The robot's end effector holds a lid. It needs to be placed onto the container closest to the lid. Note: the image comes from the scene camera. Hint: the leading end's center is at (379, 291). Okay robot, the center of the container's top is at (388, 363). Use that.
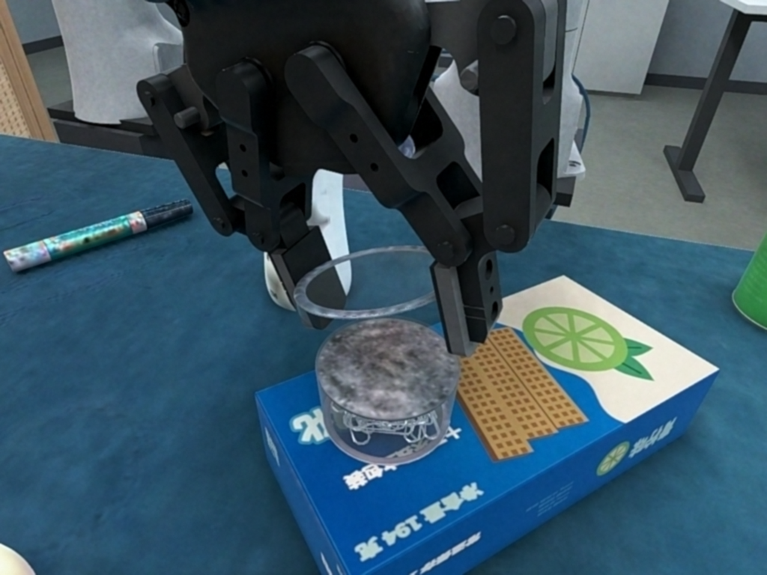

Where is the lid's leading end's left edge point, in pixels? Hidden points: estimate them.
(299, 302)
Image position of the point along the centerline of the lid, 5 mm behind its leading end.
(377, 278)
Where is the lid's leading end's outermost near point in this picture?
(374, 332)
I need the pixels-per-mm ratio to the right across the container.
2.5
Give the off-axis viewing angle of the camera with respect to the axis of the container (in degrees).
45°
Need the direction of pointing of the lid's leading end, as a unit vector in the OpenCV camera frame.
[0.15, 0.90, 0.40]
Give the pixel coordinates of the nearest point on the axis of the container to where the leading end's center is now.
(390, 292)
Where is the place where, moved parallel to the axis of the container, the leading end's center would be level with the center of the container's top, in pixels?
(378, 361)
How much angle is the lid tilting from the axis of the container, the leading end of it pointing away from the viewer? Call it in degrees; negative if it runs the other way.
-12
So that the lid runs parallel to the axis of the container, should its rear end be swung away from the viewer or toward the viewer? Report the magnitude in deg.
toward, 12°
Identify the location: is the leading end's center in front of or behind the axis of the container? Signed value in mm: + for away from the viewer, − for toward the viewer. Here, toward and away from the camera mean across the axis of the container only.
0.8
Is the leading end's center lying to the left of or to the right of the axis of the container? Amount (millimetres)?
left, 3.8 mm
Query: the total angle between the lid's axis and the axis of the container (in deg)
15°
